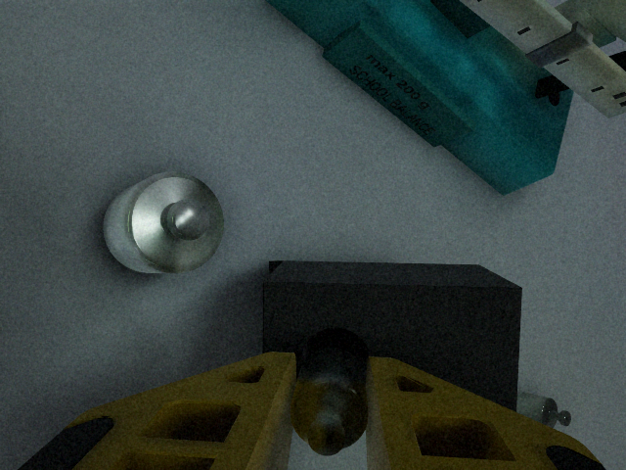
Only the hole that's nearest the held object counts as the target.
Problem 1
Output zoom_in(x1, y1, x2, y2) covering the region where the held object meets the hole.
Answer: zoom_in(230, 290, 400, 460)
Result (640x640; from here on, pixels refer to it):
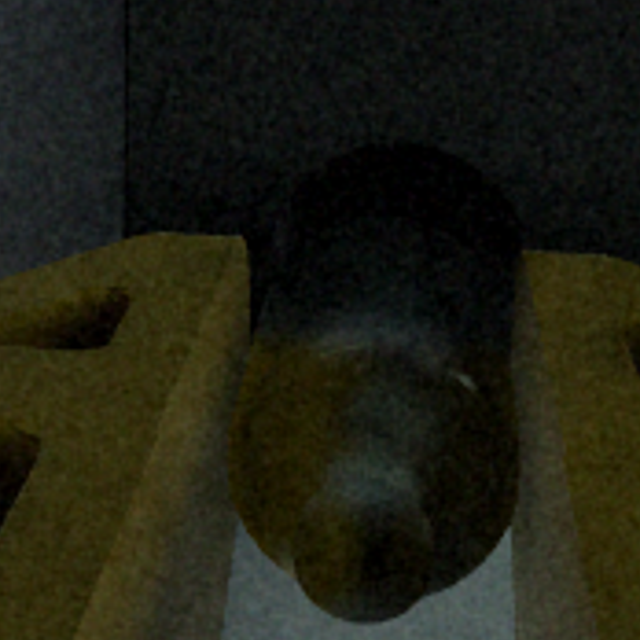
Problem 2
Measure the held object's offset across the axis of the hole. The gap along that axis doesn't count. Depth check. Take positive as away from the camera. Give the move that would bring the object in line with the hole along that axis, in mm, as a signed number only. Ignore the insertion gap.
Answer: -2.6
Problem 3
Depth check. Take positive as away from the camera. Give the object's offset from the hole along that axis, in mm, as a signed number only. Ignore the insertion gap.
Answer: +2.6
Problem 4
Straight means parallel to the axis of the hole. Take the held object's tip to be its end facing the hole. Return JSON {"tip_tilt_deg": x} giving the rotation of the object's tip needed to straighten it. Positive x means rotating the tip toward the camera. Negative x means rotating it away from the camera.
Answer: {"tip_tilt_deg": -5}
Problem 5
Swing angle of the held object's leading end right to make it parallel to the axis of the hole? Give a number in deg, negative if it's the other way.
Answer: -1
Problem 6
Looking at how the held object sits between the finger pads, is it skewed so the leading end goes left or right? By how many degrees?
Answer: 1 deg right
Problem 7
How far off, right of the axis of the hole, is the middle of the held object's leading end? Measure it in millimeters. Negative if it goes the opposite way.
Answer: -0.3
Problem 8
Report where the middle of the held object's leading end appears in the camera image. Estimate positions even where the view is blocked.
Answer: [387, 332]
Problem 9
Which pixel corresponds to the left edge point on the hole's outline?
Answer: [269, 257]
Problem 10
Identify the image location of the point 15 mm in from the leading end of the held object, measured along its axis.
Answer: [371, 474]
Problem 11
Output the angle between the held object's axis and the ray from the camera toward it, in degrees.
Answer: 26
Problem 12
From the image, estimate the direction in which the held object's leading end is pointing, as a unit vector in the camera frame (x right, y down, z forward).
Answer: [0.09, -0.16, 0.98]
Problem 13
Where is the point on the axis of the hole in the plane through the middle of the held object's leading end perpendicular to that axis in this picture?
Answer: [397, 289]
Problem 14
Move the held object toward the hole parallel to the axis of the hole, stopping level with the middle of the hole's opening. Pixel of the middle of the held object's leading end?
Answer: [389, 312]
